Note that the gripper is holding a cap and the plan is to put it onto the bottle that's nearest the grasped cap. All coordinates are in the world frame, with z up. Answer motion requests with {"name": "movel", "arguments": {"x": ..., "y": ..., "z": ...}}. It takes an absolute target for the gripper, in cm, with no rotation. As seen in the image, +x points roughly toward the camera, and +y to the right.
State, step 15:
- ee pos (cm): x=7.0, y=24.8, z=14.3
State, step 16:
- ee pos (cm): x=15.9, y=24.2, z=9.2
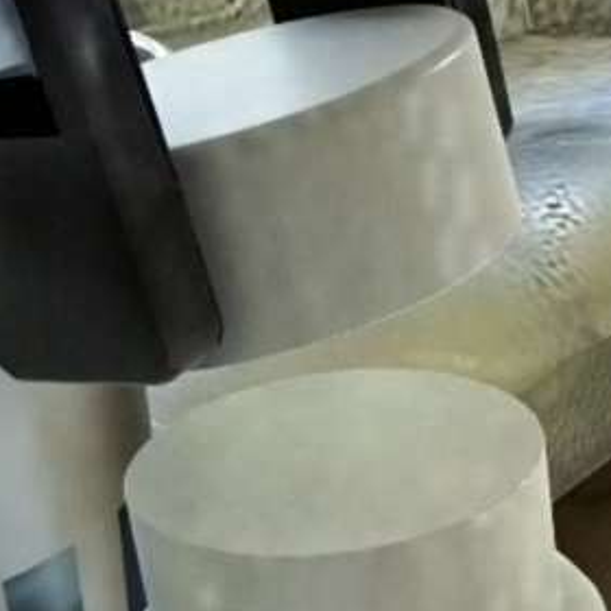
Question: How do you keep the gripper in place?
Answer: {"name": "movel", "arguments": {"x": 15.9, "y": 24.2, "z": 9.2}}
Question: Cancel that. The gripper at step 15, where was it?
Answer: x=7.0, y=24.8, z=14.3
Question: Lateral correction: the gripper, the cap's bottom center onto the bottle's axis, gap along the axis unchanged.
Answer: {"name": "movel", "arguments": {"x": 16.0, "y": 24.5, "z": 9.2}}
